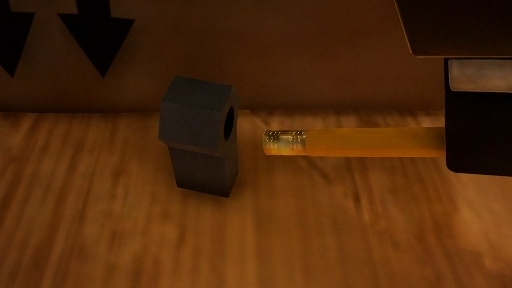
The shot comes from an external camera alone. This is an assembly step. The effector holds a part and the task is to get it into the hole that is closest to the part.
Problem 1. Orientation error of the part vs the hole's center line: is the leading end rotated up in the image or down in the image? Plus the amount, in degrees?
down, 10.1°
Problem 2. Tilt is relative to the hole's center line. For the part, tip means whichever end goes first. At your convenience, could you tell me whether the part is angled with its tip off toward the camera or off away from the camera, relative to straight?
Away
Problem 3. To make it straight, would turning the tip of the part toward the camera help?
Yes
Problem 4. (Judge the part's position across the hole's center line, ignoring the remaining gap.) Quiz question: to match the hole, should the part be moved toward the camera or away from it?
Toward it
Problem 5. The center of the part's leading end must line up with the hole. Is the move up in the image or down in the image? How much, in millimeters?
up, 3.4 mm
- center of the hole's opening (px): (229, 123)
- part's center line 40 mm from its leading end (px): (404, 141)
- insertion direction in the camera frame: [-0.96, -0.19, 0.19]
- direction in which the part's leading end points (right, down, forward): [-0.89, 0.00, 0.45]
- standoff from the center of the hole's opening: 11.9 mm
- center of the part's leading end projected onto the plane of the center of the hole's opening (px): (229, 134)
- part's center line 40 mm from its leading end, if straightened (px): (404, 168)
